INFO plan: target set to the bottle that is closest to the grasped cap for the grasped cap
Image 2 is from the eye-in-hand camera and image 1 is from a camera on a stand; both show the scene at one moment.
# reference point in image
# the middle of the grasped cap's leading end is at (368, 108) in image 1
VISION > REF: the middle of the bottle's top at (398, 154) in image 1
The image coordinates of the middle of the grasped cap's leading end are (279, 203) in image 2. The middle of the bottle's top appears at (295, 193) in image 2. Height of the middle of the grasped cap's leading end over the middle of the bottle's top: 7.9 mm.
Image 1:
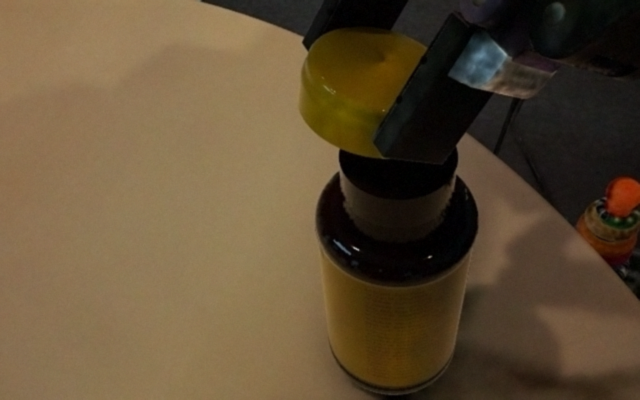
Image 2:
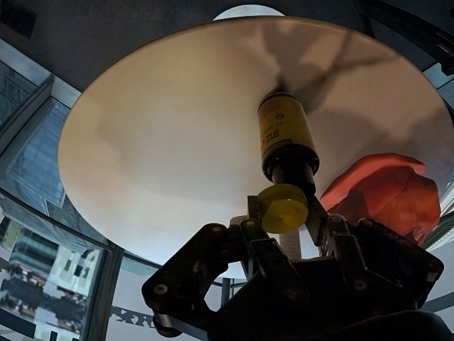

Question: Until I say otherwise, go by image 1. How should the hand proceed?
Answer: Tilt the grasped cap's rear end 13.7° left and 4.2° to the near side, pivoting on its leading end. Shift the grasped cap 8.2 mm right and 9.8 mm to the near side. Then push it straight on.
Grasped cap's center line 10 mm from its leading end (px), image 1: (377, 79)
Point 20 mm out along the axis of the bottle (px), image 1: (399, 98)
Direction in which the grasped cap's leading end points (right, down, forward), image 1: [-0.17, 0.68, 0.71]
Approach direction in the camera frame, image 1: [0.07, 0.65, 0.76]
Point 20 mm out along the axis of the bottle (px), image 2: (298, 216)
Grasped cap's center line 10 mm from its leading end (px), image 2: (281, 213)
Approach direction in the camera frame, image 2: [0.05, -0.78, 0.63]
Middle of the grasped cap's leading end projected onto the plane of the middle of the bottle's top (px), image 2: (279, 195)
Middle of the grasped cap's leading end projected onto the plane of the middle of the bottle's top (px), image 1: (368, 129)
